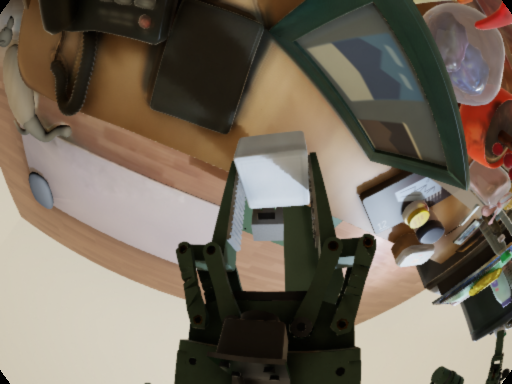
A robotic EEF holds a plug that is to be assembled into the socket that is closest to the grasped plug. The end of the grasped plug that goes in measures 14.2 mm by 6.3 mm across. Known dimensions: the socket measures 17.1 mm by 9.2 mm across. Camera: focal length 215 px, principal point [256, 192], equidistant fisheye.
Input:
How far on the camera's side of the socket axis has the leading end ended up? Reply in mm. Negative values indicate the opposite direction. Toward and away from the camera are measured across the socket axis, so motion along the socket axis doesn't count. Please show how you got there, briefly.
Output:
Leading end at [268, 208], socket at [266, 215]
Gap along the axis ≈ 8.0 mm
Pushed straight in, it lands at [268, 213]
Its miss has a component of 1.8 px away from the camera
Scale that way ≈ 0.73 px/mm
Offset = 1.8 / 0.73 = 2.5 mm
Answer: -2.5
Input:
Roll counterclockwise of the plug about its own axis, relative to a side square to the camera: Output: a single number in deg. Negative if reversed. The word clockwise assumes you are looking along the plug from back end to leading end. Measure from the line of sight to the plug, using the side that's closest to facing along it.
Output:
-13
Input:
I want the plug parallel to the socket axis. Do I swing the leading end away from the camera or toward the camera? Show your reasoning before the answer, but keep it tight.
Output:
Leading end at [268, 208]
50 mm back along its center line: [258, 166]
If it were straight, that would be at [265, 163]
The difference has a component of 2.3 px toward the camera
At about 0.66 px/mm, that's 2.3 / 0.66 = 3.5 mm
Its back end leans asin(3.5 / 50) = 4° that way, so its leading end points away from the camera
Answer: Toward
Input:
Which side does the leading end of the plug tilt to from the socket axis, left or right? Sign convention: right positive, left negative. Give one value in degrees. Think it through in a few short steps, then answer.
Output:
Leading end at [268, 208]
50 mm back along its center line: [258, 166]
If it were straight, that would be at [265, 163]
The difference has a component of 7.1 px left
At about 1.25 px/mm, that's 7.1 / 1.25 = 5.7 mm
Its back end leans asin(5.7 / 50) = 7° that way, so its leading end points right
Answer: 7
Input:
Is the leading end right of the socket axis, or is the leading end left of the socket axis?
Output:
Right
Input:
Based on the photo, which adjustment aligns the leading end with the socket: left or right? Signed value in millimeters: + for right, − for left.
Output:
-2.9
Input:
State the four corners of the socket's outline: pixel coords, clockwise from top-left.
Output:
[257, 212], [274, 212], [274, 219], [257, 219]
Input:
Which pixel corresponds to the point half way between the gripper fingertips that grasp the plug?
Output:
[275, 165]
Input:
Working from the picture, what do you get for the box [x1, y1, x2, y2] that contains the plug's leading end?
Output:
[261, 205, 276, 210]
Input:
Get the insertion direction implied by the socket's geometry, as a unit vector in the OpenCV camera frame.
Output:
[0.09, 0.77, 0.63]
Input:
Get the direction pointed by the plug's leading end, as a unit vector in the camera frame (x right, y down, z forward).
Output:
[0.20, 0.71, 0.67]
